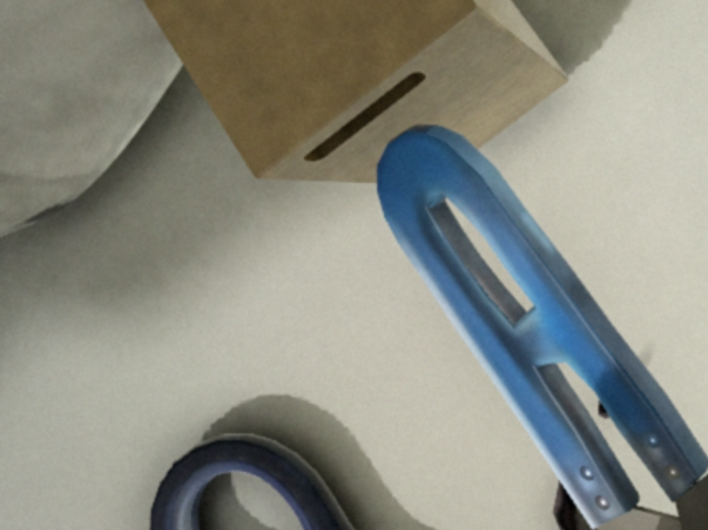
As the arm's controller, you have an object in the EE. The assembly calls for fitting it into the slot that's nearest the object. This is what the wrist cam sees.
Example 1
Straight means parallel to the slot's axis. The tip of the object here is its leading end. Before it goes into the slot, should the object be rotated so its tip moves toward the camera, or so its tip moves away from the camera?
It should be rotated so its tip moves away from the camera.

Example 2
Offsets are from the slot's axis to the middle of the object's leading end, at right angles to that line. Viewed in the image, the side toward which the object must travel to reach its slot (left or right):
Left

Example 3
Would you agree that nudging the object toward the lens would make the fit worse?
Yes

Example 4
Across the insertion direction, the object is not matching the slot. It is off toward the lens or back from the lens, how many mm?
Toward the lens, 5.9 mm.

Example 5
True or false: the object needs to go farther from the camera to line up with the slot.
True
